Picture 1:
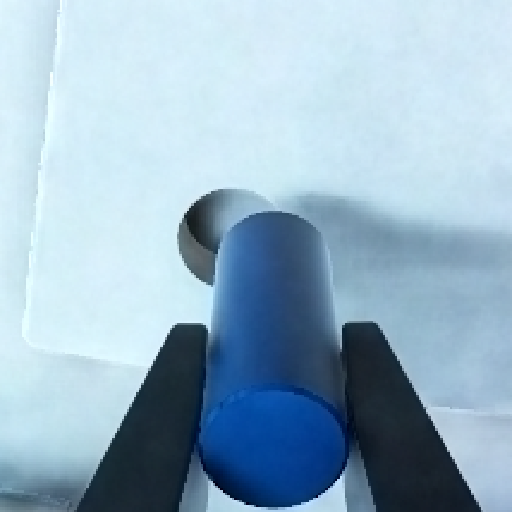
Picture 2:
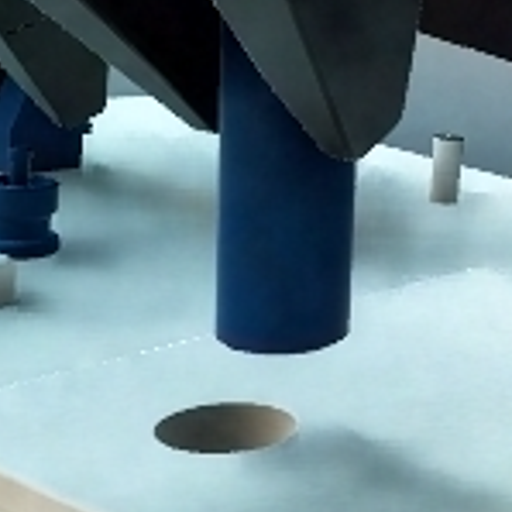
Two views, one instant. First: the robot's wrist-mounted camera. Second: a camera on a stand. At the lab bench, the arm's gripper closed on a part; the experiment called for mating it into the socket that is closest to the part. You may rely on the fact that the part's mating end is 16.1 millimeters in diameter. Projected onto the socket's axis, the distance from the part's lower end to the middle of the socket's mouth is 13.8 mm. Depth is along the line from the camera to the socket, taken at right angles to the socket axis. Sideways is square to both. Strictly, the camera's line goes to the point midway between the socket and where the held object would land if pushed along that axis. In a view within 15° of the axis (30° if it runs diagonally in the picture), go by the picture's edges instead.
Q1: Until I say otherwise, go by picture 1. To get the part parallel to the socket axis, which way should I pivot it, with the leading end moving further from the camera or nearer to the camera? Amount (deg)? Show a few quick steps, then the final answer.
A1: Leading end at (273, 261)
30 mm back along its center line: (274, 363)
If it were straight, that would be at (275, 355)
The difference has a component of 8.1 px further from the camera
At about 7.41 px/mm, that's 8.1 / 7.41 = 1.1 mm
Its back end leans asin(1.1 / 30) = 2° that way, so its leading end points nearer to the camera
So: further, 2 deg
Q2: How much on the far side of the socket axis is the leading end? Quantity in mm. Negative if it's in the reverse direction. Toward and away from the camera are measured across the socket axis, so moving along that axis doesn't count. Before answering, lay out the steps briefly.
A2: Picture 1: leading end at (273, 261), socket at (233, 240)
Picture 2: leading end at (283, 334), socket at (227, 426)
Let g be the gap along the axis, d the offset away from picture 1's camera, and s the offset to the right in picture 1
s ≈ 6.0 mm
In picture 1 it looks 2.7 mm out along the axis: 0.36 g + 0.93 d - 0.04 s = 2.7
In picture 2 it looks 11.8 mm out along the axis: 0.92 g - 0.29 d - 0.26 s = 11.8
Solving: g = 13.8 mm, d = -2.2 mm
So: -2.2
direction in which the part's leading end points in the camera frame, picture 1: [0.02, -0.22, 0.98]
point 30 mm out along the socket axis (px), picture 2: (240, 211)
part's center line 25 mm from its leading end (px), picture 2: (289, 153)
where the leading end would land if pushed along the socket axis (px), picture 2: (276, 431)
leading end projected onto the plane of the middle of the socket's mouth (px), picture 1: (272, 227)
